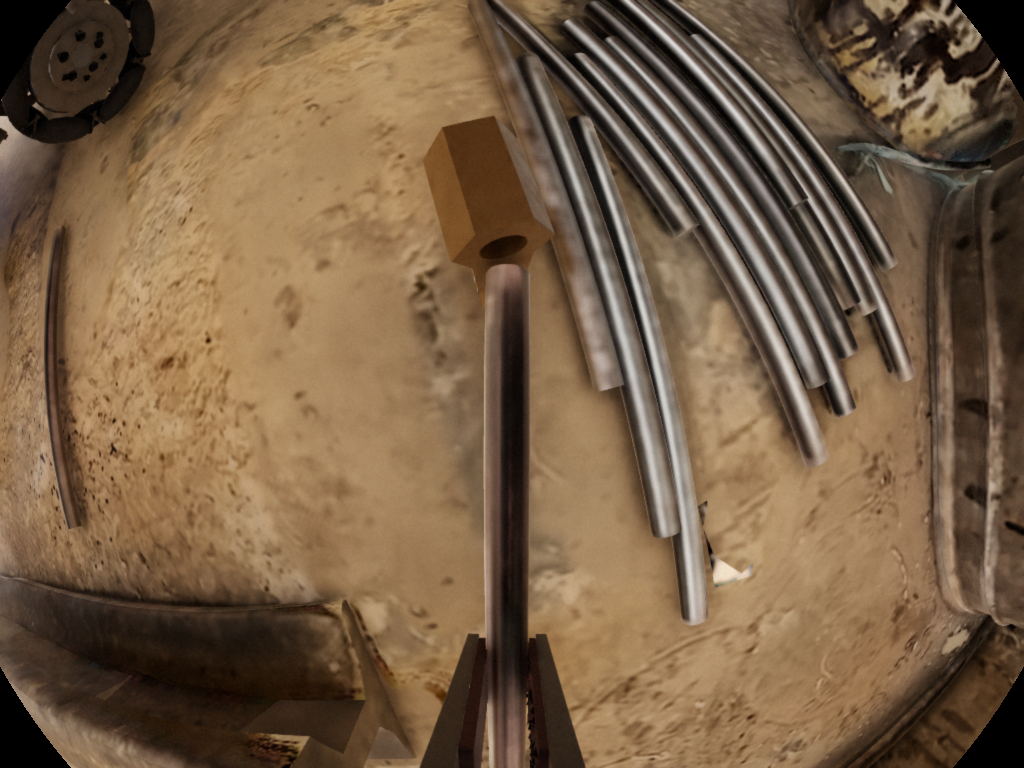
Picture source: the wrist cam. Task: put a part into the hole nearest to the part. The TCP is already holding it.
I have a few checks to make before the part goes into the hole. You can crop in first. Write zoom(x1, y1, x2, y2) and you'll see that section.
zoom(450, 200, 640, 390)
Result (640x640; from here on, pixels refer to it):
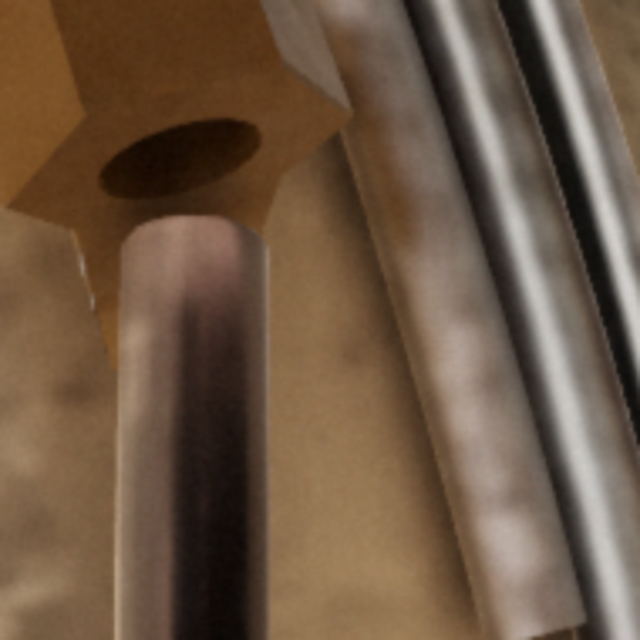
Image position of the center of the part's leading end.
(194, 239)
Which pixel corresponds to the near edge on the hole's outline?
(170, 127)
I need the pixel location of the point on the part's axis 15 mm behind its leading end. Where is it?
(193, 410)
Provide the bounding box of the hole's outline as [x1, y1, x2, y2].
[98, 118, 262, 199]
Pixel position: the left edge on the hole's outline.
(99, 186)
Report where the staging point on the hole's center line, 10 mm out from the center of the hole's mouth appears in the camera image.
(217, 274)
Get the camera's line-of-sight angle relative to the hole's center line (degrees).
67
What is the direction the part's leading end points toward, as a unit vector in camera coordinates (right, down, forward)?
[0.00, -1.00, 0.09]
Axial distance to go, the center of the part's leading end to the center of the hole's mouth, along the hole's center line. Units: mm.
3.4 mm
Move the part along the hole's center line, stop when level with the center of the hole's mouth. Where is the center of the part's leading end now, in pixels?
(182, 203)
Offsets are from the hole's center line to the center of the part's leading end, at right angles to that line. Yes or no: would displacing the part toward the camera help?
Yes
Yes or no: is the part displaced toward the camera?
No
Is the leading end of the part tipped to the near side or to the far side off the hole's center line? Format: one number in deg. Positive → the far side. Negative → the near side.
3
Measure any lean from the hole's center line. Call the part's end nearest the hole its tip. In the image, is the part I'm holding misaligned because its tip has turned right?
Yes
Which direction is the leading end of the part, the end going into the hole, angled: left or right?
right
